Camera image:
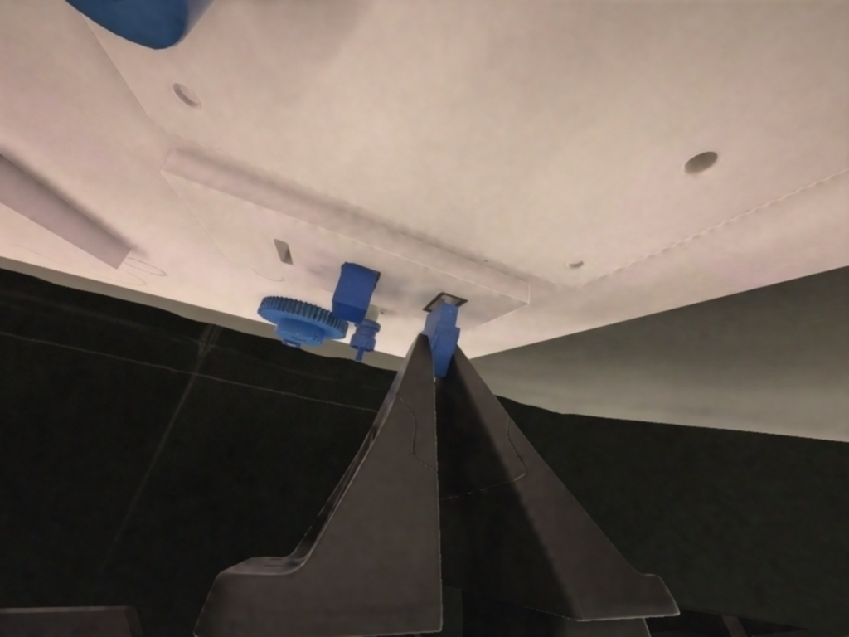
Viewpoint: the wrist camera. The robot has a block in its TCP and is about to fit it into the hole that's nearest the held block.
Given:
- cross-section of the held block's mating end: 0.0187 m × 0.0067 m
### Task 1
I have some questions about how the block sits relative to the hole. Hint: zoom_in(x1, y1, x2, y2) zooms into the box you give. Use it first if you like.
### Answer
zoom_in(390, 280, 510, 400)
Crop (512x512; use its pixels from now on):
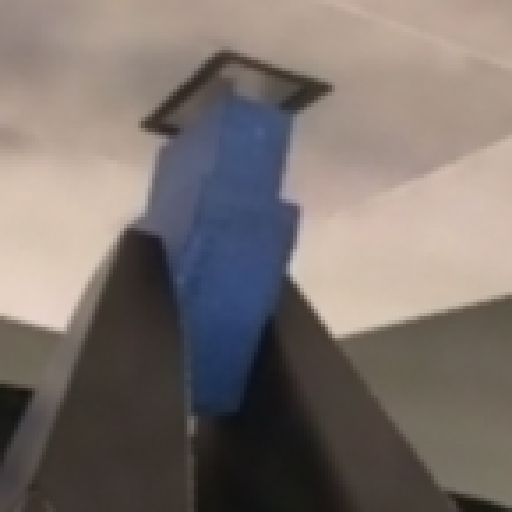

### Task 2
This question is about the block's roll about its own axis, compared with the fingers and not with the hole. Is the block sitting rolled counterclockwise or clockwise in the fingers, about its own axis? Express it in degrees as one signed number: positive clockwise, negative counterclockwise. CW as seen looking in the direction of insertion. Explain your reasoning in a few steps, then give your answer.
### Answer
Across its leading end, its midline runs from [190, 122] to [251, 142]
Square in the fingers, that would run from [190, 122] to [251, 142]
So it's rolled about 0°
Answer: 0

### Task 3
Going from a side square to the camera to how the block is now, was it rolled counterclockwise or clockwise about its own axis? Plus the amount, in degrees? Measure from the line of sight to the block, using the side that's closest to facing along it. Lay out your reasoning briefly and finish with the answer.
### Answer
Across its leading end, its midline runs from [190, 122] to [251, 142]
Square to the camera, that would run from [188, 126] to [254, 138]
So it's rolled about 20° clockwise
Answer: clockwise, 20°

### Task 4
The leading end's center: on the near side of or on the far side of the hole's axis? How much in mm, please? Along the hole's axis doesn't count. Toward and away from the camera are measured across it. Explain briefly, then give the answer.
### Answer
Leading end at [221, 132], hole at [227, 109]
Gap along the axis ≈ 4.4 mm
Pushed straight in, it lands at [228, 91]
Its miss has a component of 17.2 px to the near side
Scale that way ≈ 4.05 px/mm
Offset = 17.2 / 4.05 = 4.2 mm
Answer: near side, 4.2 mm

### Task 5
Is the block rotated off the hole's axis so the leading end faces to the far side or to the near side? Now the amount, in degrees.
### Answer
0°

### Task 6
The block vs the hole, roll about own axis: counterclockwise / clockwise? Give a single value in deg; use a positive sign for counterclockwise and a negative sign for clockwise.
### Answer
0
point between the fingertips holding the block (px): [199, 268]
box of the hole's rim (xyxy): [154, 60, 312, 149]
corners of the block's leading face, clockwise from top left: [157, 149], [229, 92], [294, 114], [214, 166]
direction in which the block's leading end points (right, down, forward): [0.19, -0.92, 0.33]
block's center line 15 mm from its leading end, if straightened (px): [195, 281]
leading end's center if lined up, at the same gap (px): [220, 148]
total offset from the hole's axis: 4.2 mm
